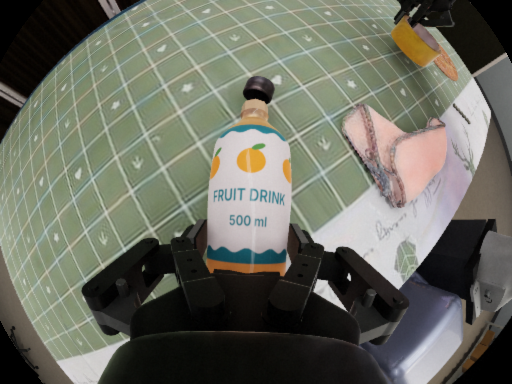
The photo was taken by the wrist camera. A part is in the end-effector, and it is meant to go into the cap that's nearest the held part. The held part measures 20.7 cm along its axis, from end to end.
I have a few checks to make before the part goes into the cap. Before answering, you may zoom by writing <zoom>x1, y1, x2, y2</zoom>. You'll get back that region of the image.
<zoom>180, 50, 320, 190</zoom>
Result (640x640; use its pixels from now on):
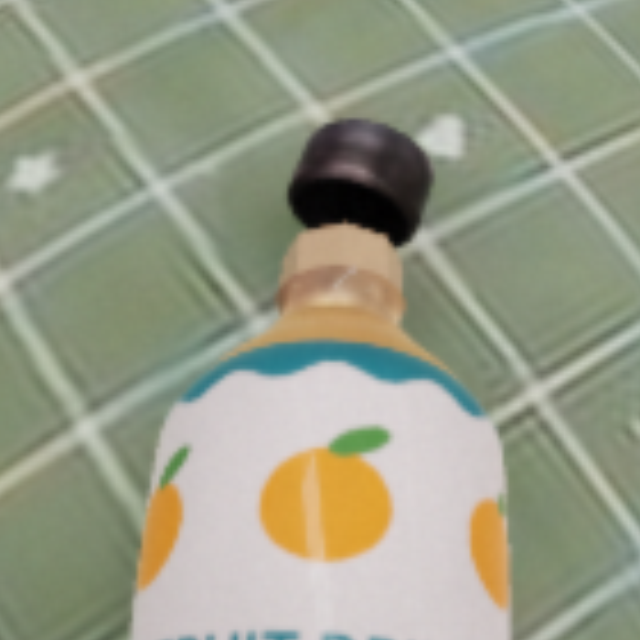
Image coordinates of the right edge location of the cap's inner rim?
[408, 236]
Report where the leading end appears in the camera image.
[342, 261]
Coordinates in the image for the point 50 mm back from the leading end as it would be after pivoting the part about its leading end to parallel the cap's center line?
[268, 477]
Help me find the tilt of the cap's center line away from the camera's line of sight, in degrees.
57°
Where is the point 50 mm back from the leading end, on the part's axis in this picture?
[329, 473]
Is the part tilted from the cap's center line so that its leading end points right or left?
Left
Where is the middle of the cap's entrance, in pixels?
[351, 216]
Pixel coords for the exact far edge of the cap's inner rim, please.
[340, 245]
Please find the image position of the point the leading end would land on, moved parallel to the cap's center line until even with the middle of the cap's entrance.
[360, 212]
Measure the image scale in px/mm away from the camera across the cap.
2.4
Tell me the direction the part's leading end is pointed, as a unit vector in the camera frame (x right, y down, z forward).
[0.05, -0.97, 0.26]
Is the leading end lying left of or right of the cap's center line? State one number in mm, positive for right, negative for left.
+1.6
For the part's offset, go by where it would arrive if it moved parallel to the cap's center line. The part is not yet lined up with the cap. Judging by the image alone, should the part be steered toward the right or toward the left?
Toward the left
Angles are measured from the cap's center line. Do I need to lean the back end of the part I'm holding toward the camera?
No.
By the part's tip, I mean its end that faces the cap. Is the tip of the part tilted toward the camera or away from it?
away
